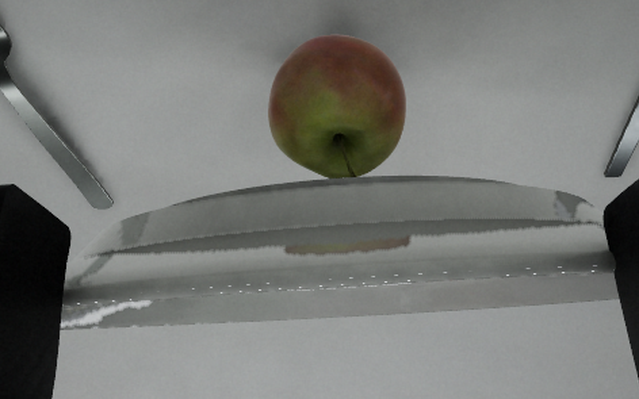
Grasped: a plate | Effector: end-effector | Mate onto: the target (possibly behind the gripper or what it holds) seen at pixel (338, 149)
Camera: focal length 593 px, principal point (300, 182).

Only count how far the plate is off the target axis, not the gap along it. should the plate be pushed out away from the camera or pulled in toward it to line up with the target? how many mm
pushed out away from the camera, 22.5 mm
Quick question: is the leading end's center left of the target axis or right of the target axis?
Left
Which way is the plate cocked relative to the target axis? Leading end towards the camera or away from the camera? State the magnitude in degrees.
Towards, 30°
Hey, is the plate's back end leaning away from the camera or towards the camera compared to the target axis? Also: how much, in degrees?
Away, 30°
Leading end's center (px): (337, 224)
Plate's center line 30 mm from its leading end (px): (343, 308)
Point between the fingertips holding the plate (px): (327, 116)
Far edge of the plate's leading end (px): (341, 248)
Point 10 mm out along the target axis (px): (339, 164)
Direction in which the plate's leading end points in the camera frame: [-0.05, -0.97, 0.24]
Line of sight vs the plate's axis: 81°
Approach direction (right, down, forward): [-0.02, -0.73, 0.69]
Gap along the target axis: 62.5 mm
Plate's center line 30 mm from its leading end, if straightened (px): (343, 295)
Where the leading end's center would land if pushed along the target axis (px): (329, 112)
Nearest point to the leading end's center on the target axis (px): (347, 259)
